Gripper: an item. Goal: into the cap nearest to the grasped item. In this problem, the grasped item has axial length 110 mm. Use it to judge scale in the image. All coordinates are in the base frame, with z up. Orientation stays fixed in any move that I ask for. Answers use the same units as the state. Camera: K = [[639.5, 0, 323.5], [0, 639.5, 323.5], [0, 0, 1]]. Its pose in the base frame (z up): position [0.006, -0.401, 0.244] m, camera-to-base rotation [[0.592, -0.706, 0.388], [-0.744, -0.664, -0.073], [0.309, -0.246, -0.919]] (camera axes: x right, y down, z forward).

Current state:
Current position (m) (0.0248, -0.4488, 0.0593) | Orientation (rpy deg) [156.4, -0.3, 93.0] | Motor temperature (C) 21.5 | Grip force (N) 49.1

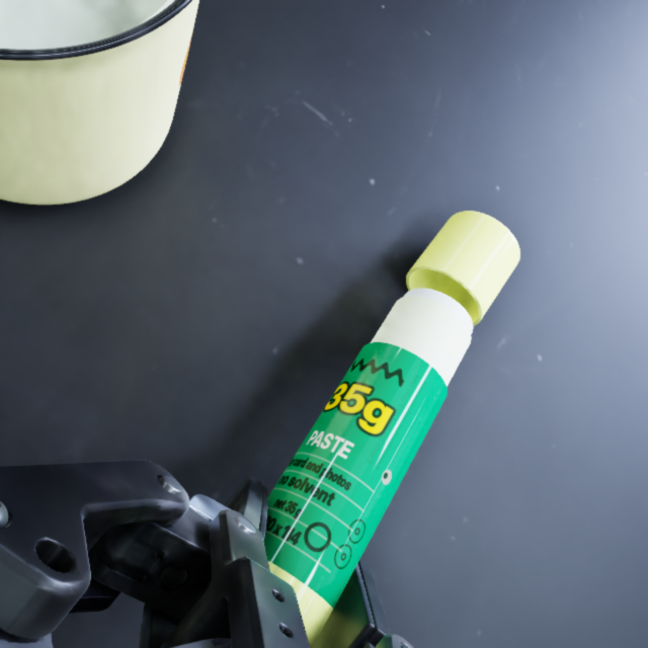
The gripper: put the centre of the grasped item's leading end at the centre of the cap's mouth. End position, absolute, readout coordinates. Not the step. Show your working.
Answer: Now at (0.0248, -0.4488, 0.0593)
Move by (0.0129, -0.0008, -0.0120)
x: 0.0248 + 0.0129 = 0.0377
y: -0.4488 - 0.0008 = -0.4496
z: 0.0593 - 0.0120 = 0.0473
Answer: (0.0377, -0.4496, 0.0473)
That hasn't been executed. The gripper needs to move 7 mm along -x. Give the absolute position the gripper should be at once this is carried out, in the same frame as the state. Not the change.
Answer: (0.0178, -0.4488, 0.0593)
